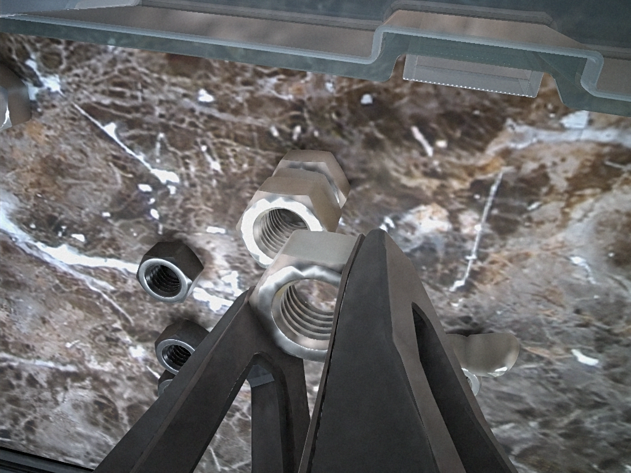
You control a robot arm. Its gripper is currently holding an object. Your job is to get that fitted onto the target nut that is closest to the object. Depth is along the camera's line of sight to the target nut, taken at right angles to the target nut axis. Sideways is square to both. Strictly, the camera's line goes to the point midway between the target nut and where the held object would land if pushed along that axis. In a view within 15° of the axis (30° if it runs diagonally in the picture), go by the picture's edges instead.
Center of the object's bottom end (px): (326, 280)
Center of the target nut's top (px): (281, 235)
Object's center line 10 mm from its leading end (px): (316, 308)
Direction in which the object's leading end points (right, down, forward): [0.22, -0.46, 0.86]
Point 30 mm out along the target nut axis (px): (242, 301)
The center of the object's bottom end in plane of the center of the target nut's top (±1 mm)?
No
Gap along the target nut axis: 24.0 mm
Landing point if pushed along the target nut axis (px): (344, 229)
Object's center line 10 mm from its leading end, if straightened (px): (316, 308)
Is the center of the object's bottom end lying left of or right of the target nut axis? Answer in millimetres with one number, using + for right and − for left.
14.2
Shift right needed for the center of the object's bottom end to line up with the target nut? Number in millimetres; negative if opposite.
-14.2
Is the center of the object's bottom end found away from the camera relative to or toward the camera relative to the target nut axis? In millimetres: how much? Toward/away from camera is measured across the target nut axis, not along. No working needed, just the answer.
Toward, 10.0 mm
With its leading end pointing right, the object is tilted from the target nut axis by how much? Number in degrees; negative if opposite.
0.5
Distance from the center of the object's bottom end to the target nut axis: 17.3 mm
